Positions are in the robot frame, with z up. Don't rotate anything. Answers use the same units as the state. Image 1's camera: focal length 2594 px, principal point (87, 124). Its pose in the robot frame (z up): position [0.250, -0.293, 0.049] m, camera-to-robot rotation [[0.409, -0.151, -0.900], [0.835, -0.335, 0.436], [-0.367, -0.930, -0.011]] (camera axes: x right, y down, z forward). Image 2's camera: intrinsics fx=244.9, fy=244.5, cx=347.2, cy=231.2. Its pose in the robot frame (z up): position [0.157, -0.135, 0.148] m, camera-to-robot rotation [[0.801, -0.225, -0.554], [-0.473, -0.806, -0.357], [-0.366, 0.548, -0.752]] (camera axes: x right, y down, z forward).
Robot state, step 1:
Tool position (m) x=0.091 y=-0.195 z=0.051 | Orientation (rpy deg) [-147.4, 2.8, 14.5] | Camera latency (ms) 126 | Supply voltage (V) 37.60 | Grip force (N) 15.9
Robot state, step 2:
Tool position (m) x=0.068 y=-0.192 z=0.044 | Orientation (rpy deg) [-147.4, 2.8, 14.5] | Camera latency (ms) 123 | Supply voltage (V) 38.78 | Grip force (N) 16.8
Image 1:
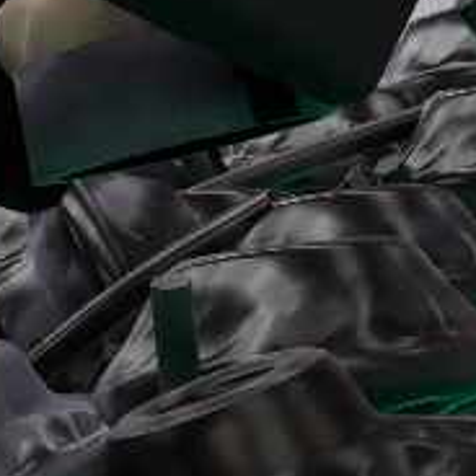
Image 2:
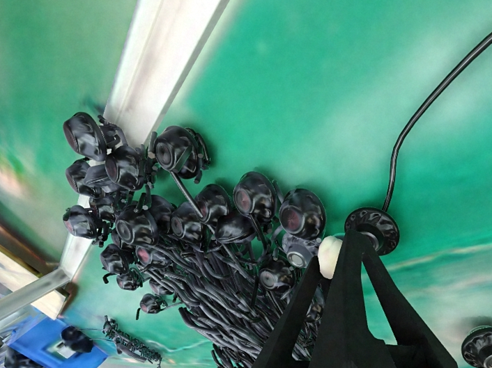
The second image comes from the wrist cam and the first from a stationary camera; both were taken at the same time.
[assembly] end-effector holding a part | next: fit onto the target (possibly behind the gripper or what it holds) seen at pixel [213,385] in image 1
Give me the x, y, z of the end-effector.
x=0.068 y=-0.192 z=0.044

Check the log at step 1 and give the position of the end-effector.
x=0.091 y=-0.195 z=0.051

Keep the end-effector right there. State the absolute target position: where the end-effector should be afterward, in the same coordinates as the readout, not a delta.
x=0.068 y=-0.192 z=0.044
